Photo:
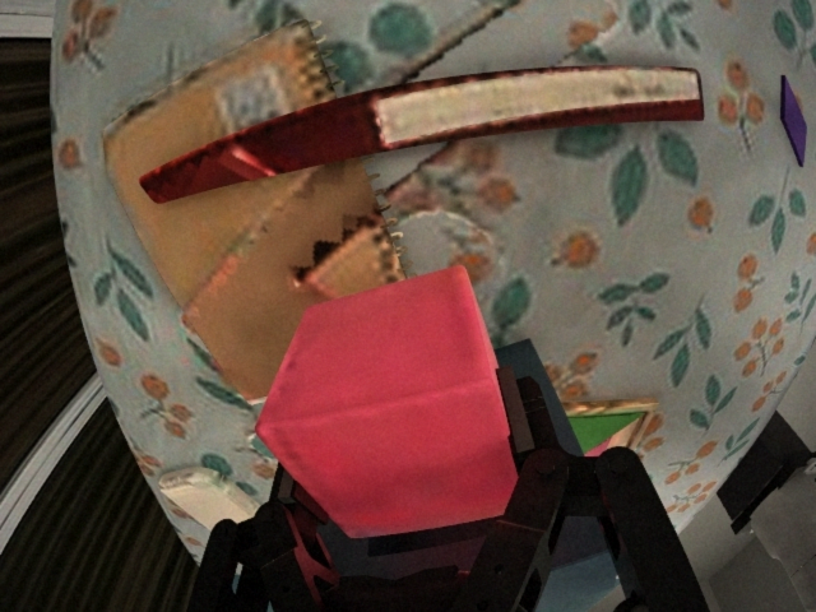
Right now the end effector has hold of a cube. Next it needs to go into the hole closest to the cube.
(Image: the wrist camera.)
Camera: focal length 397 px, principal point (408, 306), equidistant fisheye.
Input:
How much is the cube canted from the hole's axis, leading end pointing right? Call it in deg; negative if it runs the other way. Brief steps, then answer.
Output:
Leading end at (435, 457)
50 mm back along its center line: (397, 373)
If it were straight, that would be at (393, 372)
The difference has a component of 3.2 px right
At about 2.81 px/mm, that's 3.2 / 2.81 = 1.1 mm
Its back end leans asin(1.1 / 50) = 1° that way, so its leading end points left
=> -1
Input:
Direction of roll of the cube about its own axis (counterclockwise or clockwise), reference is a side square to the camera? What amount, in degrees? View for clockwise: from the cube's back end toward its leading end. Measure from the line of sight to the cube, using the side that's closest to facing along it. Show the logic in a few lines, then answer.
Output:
Across its leading end, its midline runs from (358, 471) to (518, 437)
Square to the camera, that would run from (359, 489) to (510, 421)
So it's rolled about 17° clockwise
=> 17° clockwise
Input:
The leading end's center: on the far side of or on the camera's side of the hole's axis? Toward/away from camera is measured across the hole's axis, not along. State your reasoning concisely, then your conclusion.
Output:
Leading end at (435, 457), hole at (439, 482)
Gap along the axis ≈ 30.5 mm
Pushed straight in, it lands at (454, 493)
Its miss has a component of 16.5 px towards the camera
Scale that way ≈ 1.56 px/mm
Offset = 16.5 / 1.56 = 10.6 mm
=> camera's side
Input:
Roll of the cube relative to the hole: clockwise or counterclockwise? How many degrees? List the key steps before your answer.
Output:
Across its leading end, its midline runs from (358, 471) to (518, 437)
Matched to the hole, that would run from (358, 473) to (517, 435)
So it's rolled about 2° clockwise
=> 2° clockwise
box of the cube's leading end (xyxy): [350, 383, 535, 539]
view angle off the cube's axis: 40°
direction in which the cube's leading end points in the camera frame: [0.31, 0.83, 0.47]
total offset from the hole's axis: 11.4 mm
